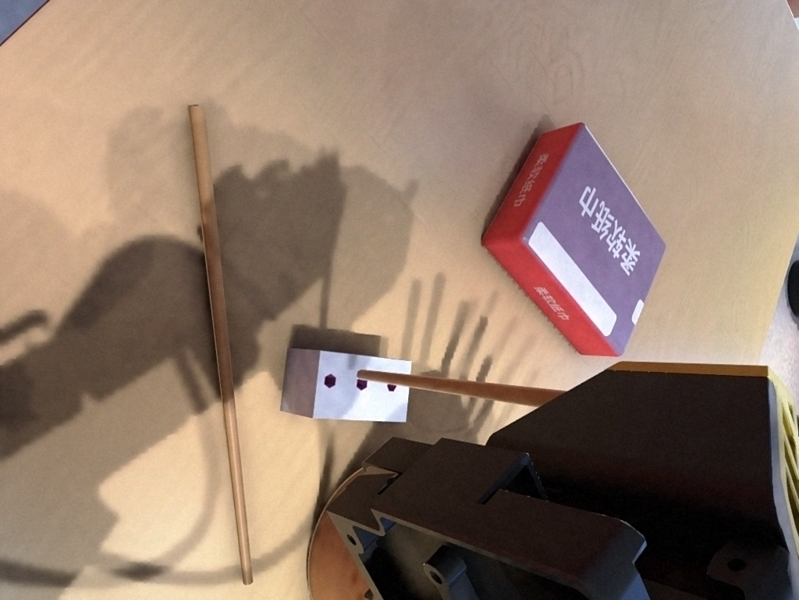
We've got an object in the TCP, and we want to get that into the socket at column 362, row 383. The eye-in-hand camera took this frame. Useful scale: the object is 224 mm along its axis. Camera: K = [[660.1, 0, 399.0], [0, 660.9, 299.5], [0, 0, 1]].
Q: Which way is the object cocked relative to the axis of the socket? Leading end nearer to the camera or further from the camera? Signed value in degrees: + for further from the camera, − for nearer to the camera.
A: +3
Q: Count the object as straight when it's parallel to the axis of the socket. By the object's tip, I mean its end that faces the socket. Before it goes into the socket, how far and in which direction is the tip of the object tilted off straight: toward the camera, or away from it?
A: 3° away from the camera
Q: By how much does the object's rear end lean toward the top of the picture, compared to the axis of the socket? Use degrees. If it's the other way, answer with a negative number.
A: 0
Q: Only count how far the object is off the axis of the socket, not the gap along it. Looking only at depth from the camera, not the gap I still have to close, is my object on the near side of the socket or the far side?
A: It's on the near side.
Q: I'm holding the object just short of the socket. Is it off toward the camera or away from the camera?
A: It's off toward the camera.
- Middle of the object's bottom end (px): [360, 374]
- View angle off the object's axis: 31°
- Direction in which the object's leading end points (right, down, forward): [-0.56, 0.03, 0.83]
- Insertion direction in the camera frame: [-0.61, 0.02, 0.79]
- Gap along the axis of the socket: 9.5 mm
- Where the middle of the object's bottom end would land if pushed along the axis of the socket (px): [349, 373]
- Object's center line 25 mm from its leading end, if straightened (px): [393, 378]
